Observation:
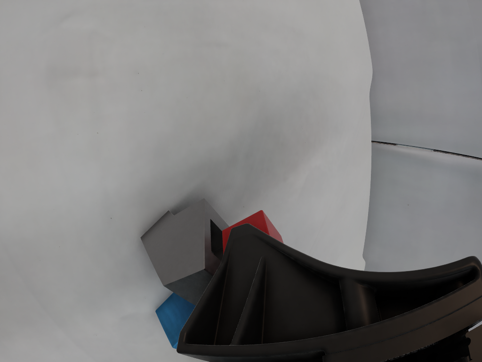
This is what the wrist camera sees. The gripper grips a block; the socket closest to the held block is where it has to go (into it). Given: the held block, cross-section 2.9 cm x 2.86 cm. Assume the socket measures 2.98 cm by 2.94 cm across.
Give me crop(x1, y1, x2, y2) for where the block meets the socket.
crop(210, 180, 370, 340)
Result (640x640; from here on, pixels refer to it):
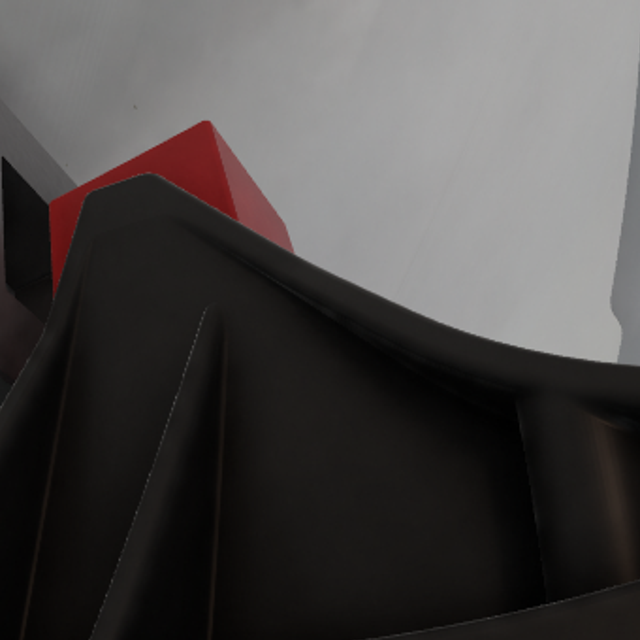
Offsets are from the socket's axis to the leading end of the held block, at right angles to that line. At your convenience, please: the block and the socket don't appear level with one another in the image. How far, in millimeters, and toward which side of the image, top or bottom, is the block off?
Toward the bottom, 9.9 mm
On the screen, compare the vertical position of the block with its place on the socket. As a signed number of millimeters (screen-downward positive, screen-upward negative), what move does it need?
-9.9 mm
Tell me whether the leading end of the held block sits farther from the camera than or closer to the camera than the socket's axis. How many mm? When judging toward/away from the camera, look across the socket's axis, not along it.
Closer, 2.0 mm
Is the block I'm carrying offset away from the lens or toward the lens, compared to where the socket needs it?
It's offset toward the lens.
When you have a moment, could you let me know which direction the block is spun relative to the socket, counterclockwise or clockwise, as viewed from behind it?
Clockwise
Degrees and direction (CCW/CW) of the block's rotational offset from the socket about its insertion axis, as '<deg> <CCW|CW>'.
2 CW
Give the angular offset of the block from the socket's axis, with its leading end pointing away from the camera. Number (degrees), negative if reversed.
1
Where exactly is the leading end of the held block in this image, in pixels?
(101, 314)
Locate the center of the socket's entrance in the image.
(55, 268)
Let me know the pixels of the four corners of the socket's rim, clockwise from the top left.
(1, 154), (93, 252), (112, 383), (5, 290)
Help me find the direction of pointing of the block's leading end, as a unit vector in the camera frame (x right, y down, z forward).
[-0.85, 0.50, 0.19]
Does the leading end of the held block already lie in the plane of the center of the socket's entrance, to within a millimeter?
No
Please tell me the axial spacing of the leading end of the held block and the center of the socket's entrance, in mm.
4.4 mm
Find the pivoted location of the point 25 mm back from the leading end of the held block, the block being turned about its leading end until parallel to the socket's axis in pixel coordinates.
(241, 247)
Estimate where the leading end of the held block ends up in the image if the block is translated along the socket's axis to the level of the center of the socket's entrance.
(77, 325)
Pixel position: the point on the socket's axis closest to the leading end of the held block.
(78, 257)
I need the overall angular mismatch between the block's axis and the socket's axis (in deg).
1°
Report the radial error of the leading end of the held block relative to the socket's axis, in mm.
10.1 mm
